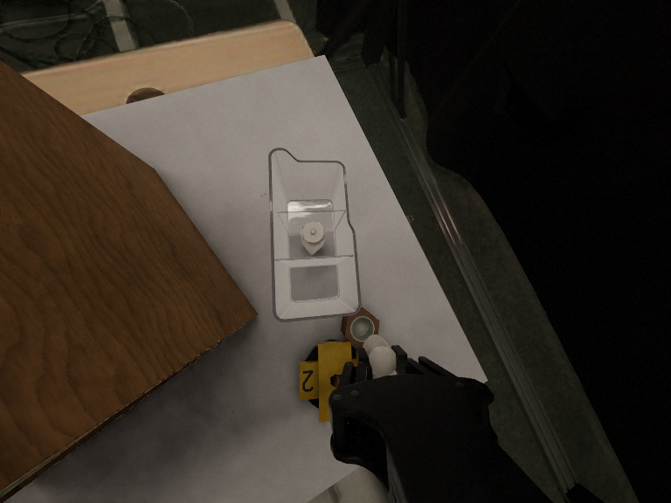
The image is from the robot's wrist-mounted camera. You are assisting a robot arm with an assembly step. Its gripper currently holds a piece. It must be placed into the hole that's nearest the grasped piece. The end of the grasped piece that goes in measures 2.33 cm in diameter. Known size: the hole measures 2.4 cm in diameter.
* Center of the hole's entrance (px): (362, 328)
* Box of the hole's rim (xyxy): [351, 317, 373, 340]
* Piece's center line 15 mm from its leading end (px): (379, 354)
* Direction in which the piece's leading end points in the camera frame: [-0.05, 0.00, 1.00]
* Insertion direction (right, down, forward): [-0.12, 0.14, 0.98]
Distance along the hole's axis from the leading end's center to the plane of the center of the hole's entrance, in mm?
Hard to tell at this size: roughly 10 to 34 mm. A closer look would settle it.
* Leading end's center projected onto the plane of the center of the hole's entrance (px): (369, 341)
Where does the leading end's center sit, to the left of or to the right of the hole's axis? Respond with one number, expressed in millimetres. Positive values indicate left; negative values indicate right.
-7.5
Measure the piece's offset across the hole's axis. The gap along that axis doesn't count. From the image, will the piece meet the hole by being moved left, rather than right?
Yes
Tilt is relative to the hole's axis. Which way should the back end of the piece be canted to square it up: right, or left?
It should be canted right.
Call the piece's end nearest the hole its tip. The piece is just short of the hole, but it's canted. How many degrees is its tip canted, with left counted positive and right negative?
-4°
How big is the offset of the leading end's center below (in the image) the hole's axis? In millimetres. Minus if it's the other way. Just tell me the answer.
12.6
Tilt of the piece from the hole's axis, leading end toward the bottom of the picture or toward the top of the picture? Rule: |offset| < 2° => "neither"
Up
